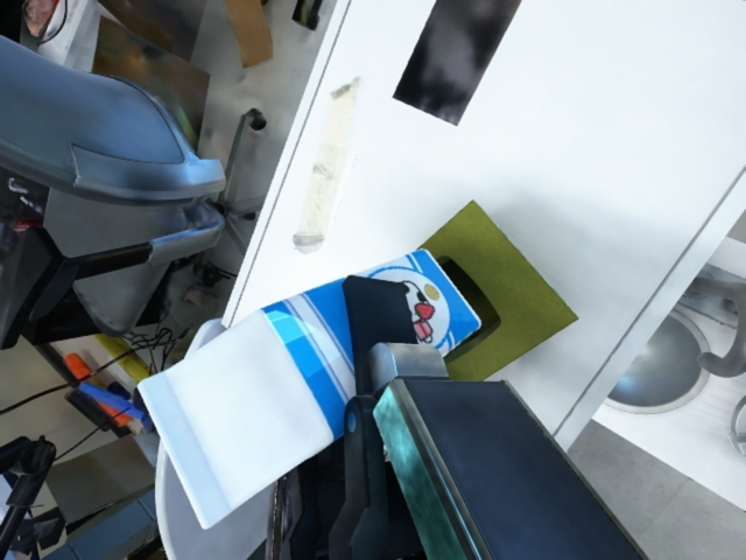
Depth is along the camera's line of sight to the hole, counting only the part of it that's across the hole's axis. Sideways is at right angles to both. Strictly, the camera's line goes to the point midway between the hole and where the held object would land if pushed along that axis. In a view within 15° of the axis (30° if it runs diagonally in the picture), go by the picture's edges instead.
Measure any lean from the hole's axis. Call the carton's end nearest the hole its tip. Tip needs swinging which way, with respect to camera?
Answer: Away from the camera.
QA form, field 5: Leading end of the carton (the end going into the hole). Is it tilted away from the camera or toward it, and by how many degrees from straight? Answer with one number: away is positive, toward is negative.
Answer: -25°
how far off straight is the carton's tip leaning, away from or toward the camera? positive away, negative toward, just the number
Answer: -25°
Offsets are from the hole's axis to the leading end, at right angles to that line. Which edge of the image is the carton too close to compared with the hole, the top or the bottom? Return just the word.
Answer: top
